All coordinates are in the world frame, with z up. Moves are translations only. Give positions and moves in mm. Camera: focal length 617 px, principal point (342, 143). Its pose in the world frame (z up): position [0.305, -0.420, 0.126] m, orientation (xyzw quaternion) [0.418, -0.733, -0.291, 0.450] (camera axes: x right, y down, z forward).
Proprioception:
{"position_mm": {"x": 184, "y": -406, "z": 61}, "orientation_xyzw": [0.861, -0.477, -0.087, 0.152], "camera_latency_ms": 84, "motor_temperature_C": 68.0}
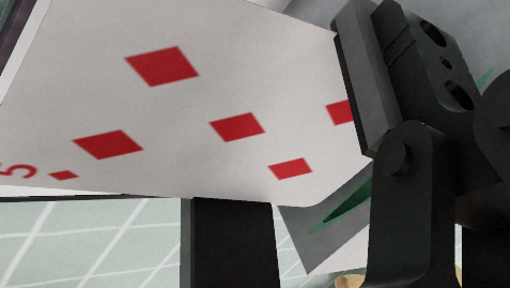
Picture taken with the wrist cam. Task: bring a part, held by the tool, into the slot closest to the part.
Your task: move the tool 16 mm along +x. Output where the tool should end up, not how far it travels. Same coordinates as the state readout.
{"x": 200, "y": -406, "z": 61}
